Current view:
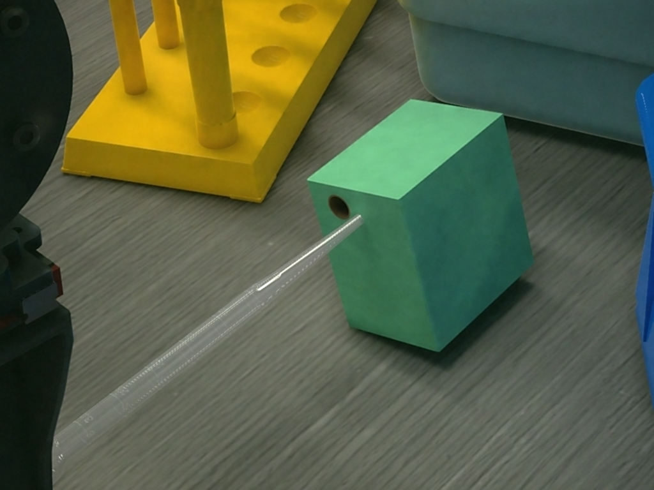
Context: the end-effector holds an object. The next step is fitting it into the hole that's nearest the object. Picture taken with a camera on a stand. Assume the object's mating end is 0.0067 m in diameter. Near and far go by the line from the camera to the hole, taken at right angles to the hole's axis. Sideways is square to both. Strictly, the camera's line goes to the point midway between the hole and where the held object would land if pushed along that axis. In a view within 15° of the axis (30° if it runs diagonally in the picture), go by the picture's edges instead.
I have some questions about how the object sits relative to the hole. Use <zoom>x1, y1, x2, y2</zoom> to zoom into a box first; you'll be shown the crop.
<zoom>320, 160, 440, 280</zoom>
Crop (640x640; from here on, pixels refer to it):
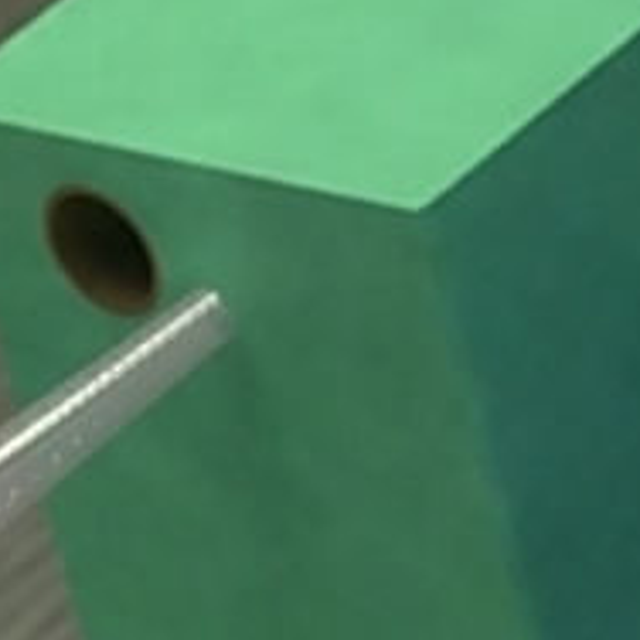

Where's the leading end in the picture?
(214,312)

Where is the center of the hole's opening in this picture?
(101,251)

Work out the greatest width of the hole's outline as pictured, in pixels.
133 px

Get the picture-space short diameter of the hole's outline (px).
78 px

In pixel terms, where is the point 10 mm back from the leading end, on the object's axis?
(88,409)

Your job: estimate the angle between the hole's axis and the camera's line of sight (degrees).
54°

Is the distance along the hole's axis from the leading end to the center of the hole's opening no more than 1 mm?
yes

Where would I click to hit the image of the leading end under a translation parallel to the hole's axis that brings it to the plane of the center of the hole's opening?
(224,304)

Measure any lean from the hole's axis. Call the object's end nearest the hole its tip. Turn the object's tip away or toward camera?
away

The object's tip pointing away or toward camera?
toward

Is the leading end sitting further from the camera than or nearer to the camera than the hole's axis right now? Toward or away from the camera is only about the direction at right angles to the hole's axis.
nearer

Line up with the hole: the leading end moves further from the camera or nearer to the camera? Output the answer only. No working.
further

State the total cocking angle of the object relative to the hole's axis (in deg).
7°
